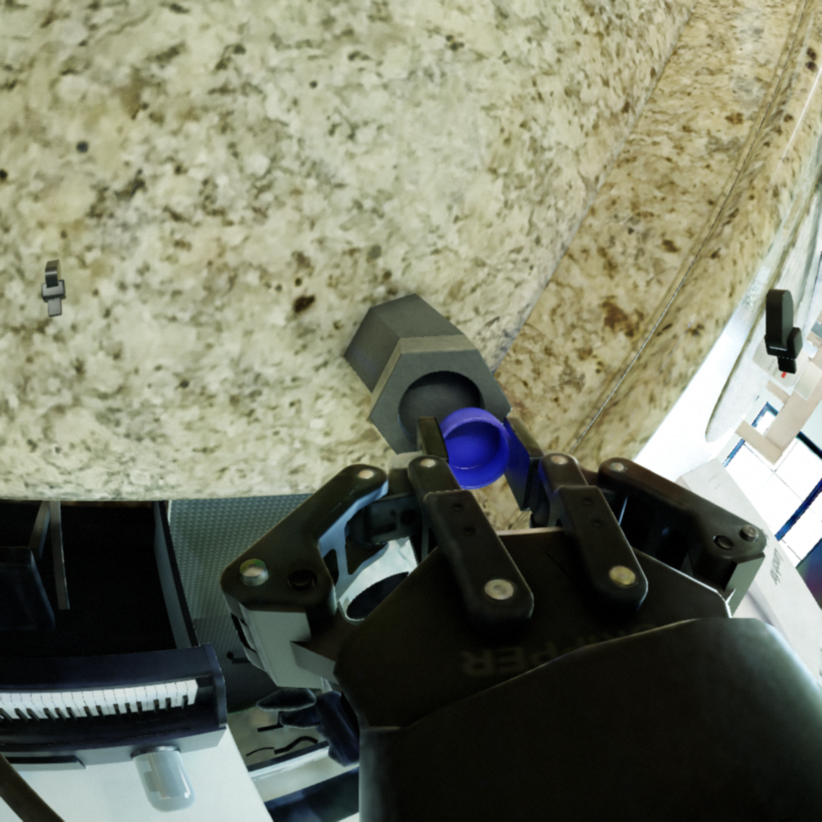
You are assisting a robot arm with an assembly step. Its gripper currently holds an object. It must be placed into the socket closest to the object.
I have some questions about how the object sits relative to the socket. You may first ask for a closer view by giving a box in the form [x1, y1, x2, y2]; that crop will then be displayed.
[310, 330, 570, 590]
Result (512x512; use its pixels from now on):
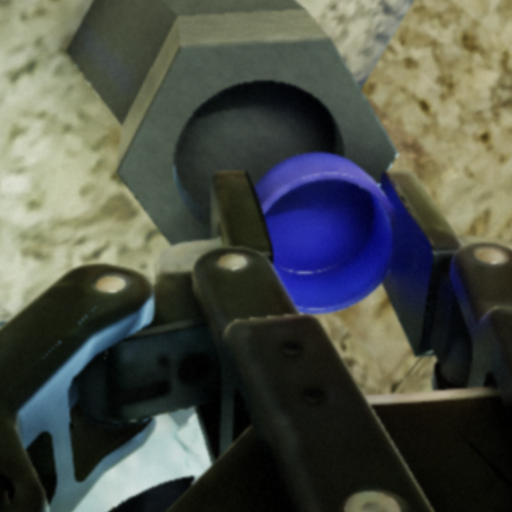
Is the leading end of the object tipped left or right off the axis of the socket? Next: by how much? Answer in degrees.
left, 2°
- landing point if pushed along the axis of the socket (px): [307, 206]
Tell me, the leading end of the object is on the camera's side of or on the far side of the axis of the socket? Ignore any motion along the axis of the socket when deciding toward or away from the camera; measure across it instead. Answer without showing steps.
far side
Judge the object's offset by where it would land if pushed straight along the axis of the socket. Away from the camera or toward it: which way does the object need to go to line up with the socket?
toward
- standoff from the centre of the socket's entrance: 4.3 mm
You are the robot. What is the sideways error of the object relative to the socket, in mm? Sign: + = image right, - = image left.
+6.5 mm
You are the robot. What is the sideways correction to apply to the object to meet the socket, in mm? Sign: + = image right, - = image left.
-6.5 mm
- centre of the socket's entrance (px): [259, 163]
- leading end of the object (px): [310, 214]
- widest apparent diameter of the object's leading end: 136 px
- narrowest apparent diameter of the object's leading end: 121 px
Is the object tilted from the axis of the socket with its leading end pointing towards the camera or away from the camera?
away
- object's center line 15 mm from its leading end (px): [324, 243]
